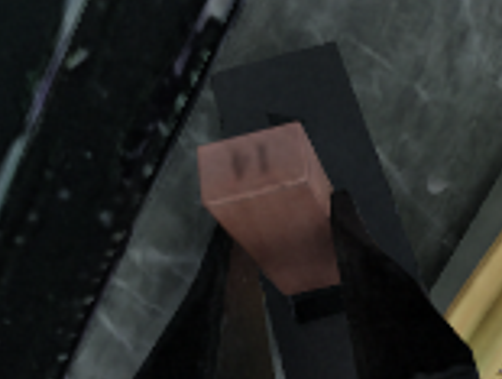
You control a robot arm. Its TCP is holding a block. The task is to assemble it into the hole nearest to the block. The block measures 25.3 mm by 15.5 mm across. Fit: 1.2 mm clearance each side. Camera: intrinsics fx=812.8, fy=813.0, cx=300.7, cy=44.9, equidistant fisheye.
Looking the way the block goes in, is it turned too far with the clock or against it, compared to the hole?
With it

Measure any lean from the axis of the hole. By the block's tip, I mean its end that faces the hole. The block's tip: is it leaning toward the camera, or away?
away

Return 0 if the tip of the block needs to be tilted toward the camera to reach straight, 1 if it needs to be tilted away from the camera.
0

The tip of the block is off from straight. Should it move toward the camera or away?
toward

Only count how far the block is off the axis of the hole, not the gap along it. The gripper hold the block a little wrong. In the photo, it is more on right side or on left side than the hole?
Left side

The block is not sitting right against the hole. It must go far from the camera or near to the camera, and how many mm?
Near to the camera, by 3.2 mm.

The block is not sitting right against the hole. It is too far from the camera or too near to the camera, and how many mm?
Too far from the camera, by 3.2 mm.

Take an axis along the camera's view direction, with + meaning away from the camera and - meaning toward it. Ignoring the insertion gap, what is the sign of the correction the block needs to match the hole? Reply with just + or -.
-

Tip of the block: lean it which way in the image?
Left

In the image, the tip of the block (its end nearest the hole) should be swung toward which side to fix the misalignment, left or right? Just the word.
left
